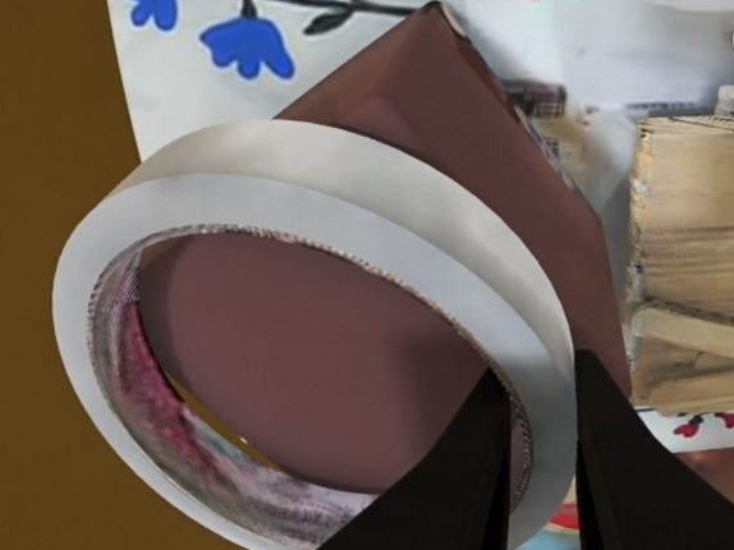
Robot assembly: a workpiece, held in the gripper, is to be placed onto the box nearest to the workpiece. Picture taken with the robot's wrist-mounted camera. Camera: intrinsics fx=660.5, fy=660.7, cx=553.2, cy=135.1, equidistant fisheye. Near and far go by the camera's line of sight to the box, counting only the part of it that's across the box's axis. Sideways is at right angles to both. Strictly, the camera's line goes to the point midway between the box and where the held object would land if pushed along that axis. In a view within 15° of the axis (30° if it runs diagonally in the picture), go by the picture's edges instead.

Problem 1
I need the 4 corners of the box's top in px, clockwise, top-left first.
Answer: (97, 311), (376, 97), (636, 402), (342, 518)
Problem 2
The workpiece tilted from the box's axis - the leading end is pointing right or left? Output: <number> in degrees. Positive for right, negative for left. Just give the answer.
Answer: 1
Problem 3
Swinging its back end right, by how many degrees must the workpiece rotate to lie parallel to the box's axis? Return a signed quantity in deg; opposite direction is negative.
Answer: 1
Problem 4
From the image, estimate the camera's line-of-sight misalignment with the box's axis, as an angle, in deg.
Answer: 47°
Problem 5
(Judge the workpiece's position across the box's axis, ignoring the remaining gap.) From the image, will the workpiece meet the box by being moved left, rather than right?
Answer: No
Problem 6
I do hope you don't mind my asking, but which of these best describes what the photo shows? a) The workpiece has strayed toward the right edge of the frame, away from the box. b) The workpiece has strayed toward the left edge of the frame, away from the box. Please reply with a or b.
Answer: b
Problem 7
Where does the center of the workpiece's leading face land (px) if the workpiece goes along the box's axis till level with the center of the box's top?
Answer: (323, 358)
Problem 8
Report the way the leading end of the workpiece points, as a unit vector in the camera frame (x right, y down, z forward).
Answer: [-0.02, -0.40, 0.91]
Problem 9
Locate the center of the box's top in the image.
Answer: (348, 368)
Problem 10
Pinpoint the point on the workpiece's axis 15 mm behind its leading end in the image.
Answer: (299, 425)
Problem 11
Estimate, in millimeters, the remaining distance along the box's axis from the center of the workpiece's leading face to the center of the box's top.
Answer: 2.5 mm
